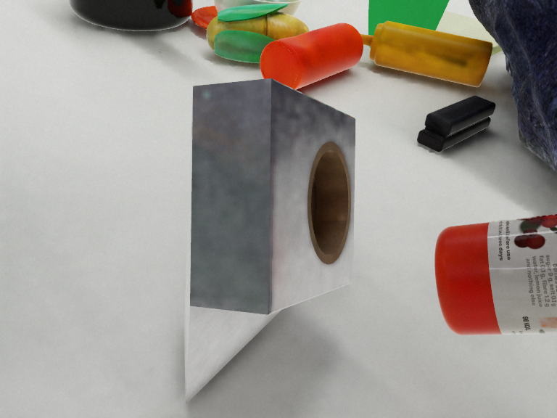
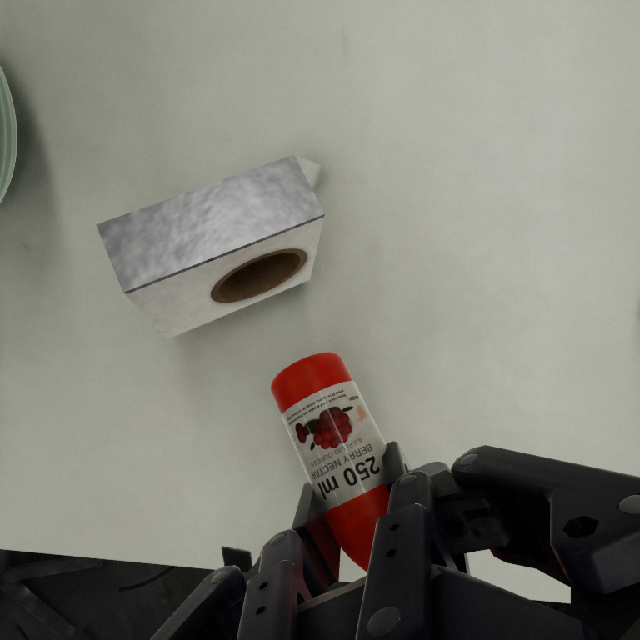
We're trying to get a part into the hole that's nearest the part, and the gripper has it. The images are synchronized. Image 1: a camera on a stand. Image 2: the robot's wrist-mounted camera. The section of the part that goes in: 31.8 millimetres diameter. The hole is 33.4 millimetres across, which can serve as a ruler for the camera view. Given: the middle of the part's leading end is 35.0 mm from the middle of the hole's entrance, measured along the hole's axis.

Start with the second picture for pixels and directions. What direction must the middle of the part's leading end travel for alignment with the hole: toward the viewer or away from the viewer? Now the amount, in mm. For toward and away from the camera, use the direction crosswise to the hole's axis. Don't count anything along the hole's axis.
23.0 mm toward
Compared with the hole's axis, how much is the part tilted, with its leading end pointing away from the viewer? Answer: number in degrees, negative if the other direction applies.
9
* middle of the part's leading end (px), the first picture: [444, 281]
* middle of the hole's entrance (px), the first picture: [331, 203]
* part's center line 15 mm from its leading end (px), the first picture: [498, 277]
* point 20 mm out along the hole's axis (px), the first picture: [393, 203]
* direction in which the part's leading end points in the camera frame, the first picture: [-0.88, 0.13, 0.46]
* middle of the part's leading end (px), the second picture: [303, 367]
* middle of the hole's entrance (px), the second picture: [260, 277]
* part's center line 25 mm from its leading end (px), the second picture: [329, 423]
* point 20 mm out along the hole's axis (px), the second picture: [282, 324]
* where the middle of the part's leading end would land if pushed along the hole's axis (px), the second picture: [268, 293]
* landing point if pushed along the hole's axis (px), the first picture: [333, 273]
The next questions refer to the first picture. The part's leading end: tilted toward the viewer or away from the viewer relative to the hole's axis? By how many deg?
2 degrees away
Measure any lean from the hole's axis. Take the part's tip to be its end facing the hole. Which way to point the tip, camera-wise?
Toward the camera.
